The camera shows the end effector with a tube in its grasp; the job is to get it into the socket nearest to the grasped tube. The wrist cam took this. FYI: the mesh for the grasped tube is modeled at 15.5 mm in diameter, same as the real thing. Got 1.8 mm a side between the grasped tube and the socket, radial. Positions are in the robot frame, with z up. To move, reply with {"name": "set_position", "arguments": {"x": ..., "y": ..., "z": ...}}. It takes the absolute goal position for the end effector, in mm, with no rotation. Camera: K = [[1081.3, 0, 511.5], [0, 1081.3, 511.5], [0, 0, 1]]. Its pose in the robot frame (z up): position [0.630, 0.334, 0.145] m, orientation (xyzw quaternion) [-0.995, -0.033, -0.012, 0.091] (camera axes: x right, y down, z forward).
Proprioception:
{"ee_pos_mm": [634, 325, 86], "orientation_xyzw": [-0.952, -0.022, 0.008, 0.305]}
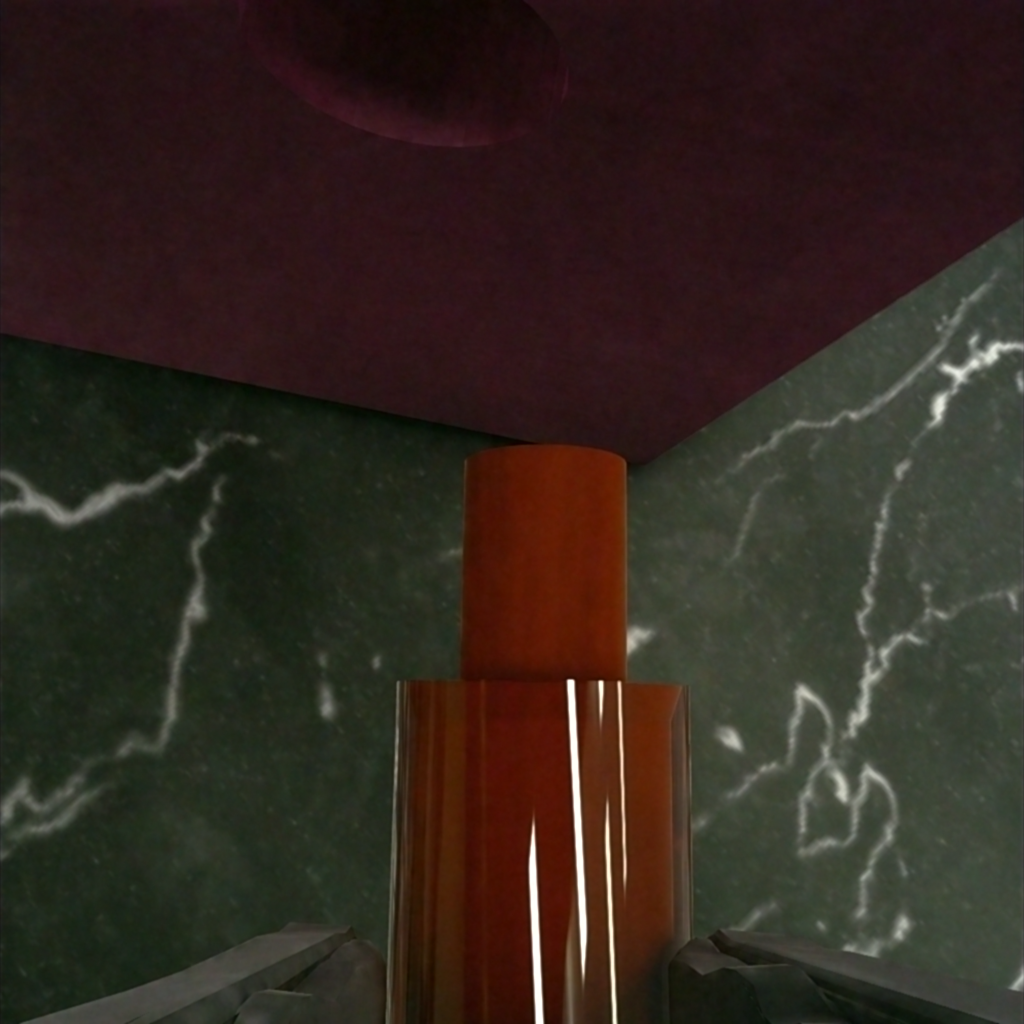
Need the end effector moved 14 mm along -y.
{"name": "set_position", "arguments": {"x": 634, "y": 311, "z": 86}}

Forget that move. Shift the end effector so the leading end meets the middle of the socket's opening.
{"name": "set_position", "arguments": {"x": 624, "y": 348, "z": 87}}
